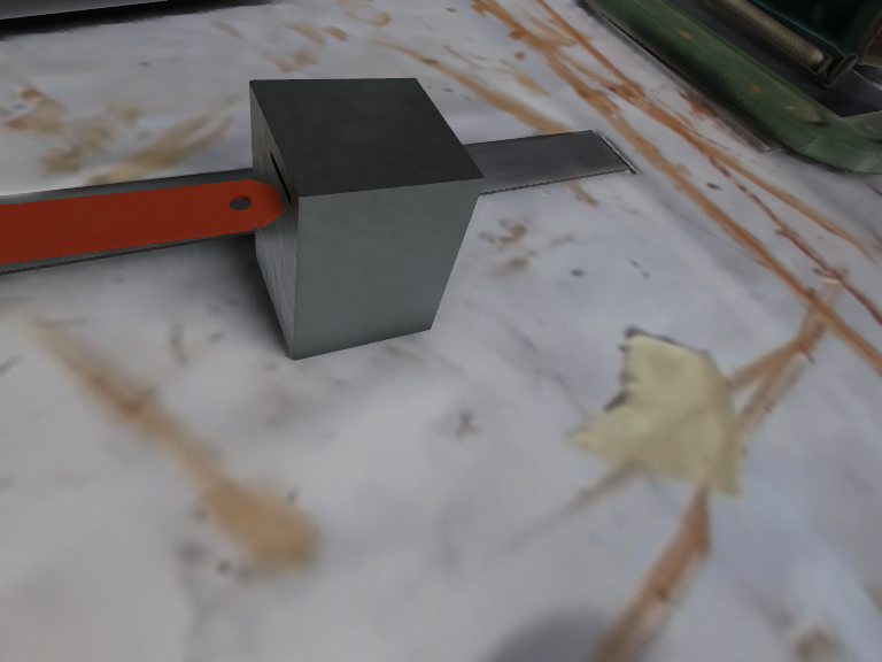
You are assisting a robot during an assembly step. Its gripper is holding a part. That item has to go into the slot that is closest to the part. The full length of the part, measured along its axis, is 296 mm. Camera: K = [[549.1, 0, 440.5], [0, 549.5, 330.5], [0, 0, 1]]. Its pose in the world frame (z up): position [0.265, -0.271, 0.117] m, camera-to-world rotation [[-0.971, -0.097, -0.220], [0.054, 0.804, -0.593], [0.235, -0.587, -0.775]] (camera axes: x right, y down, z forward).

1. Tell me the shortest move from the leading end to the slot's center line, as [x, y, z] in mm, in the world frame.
[2.0, -5.1, 0.6]
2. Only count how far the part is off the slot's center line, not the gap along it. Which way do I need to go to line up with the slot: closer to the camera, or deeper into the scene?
Deeper into the scene.
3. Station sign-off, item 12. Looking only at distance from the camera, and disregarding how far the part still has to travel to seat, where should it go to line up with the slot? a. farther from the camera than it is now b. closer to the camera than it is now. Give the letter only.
a
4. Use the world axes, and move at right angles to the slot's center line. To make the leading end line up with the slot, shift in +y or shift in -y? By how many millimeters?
-y, 5 mm
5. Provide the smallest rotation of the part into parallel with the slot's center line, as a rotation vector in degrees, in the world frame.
[1, -4, 3]
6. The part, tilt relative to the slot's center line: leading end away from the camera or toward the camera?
Toward
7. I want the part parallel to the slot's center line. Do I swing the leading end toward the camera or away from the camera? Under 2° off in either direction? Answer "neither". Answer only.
Away
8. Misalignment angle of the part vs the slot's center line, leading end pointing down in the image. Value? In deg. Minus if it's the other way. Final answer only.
-1
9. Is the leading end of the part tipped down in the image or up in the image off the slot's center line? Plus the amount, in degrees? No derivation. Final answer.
Up, 1°
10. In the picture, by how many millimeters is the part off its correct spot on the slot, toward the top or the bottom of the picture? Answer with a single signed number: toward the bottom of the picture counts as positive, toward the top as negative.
+4 mm
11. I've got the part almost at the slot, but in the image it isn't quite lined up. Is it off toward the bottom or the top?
bottom
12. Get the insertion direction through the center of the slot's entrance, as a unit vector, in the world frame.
[-0.93, -0.37, 0.00]
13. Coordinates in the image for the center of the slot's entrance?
(280, 177)
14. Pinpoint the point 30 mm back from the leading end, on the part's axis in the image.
(96, 221)
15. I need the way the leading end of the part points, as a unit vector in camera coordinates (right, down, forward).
[0.92, -0.20, 0.34]
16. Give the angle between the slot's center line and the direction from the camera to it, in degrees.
78°
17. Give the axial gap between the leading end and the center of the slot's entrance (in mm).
2 mm
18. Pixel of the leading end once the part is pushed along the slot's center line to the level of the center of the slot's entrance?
(288, 198)
